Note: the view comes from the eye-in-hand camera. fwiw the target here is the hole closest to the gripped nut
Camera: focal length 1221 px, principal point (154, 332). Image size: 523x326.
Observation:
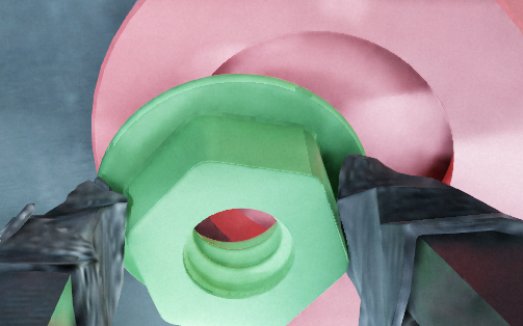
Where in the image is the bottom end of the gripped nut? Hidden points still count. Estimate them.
(232, 193)

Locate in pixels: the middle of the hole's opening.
(315, 159)

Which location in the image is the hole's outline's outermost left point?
(187, 121)

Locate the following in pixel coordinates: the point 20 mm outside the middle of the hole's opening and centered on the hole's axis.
(296, 235)

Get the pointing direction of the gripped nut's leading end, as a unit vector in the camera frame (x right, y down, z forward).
[-0.01, -0.64, 0.77]

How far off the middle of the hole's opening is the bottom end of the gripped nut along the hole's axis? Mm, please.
13.0 mm

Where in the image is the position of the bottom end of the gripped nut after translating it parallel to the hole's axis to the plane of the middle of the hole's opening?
(248, 146)

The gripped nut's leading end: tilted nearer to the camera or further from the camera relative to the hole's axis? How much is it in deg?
Nearer, 1°

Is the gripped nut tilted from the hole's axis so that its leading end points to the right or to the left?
Left
